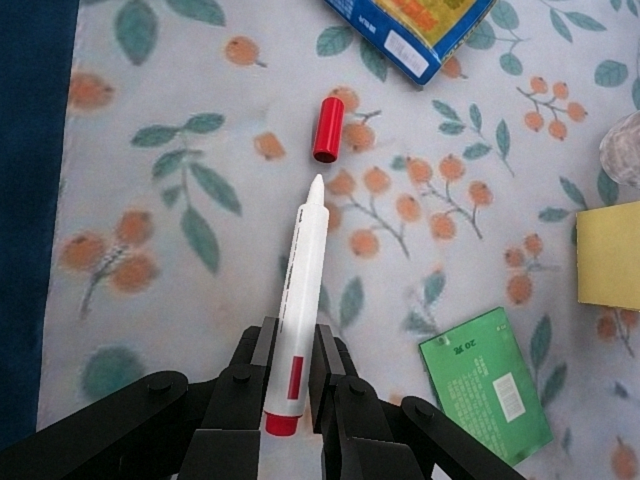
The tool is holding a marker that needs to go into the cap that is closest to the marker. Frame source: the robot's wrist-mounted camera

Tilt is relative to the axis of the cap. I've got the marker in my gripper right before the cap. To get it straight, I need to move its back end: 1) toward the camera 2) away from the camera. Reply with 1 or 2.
2
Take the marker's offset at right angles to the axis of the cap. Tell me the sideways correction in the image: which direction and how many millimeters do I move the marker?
Right, 1.6 mm
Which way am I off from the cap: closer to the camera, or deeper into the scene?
Closer to the camera.
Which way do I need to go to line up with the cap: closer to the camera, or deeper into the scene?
Deeper into the scene.
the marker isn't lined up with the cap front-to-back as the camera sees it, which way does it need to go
back, away from the camera
